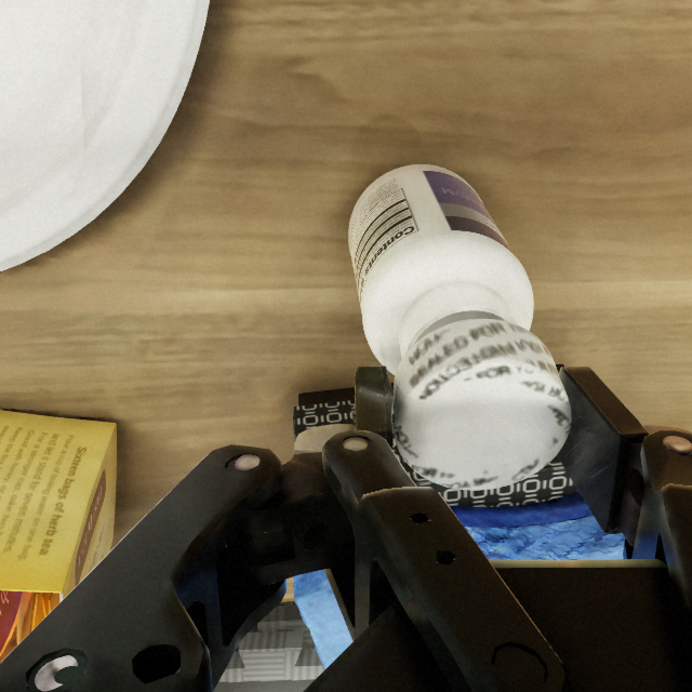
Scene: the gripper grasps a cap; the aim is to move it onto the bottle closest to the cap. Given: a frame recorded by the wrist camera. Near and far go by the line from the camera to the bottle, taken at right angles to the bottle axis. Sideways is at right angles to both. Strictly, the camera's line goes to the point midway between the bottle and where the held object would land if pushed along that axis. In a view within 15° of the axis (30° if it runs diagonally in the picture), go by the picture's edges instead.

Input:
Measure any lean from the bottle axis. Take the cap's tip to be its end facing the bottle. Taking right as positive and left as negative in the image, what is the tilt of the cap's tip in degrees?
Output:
5°
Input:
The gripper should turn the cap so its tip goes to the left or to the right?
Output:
So the tip goes to the left.
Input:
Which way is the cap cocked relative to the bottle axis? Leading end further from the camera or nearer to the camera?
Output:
Nearer
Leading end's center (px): [473, 380]
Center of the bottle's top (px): [466, 361]
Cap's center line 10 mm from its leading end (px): [480, 410]
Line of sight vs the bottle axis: 36°
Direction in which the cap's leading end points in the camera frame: [-0.01, -0.62, 0.79]
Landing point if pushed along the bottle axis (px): [466, 362]
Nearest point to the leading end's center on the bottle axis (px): [473, 379]
